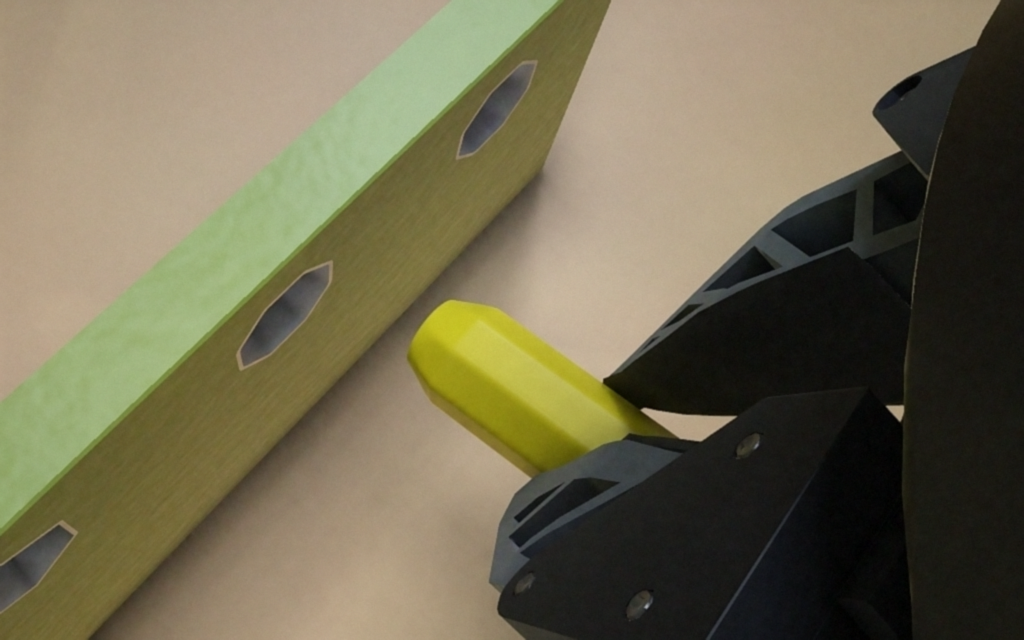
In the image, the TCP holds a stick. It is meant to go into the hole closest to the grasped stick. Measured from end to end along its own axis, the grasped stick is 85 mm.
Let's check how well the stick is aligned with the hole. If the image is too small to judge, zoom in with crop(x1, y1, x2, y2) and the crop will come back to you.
crop(110, 0, 680, 570)
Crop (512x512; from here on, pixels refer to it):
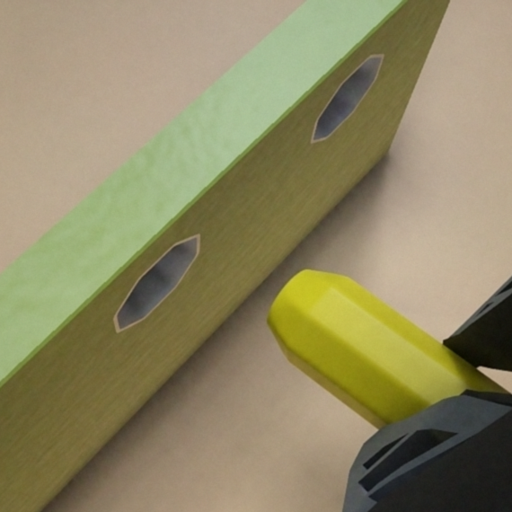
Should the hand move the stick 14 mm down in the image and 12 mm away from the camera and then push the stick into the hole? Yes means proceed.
No. Swing the stick's tail end 3° down in the image and 9° away from the camera, pivoting on its leading end. Then make that move, and guide it straight in.
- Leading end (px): (288, 297)
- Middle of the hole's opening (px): (158, 283)
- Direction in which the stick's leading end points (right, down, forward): [-0.79, -0.56, 0.25]
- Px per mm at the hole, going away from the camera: 1.4
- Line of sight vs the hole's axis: 75°
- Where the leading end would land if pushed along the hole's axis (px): (194, 217)
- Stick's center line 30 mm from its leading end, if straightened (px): (416, 405)
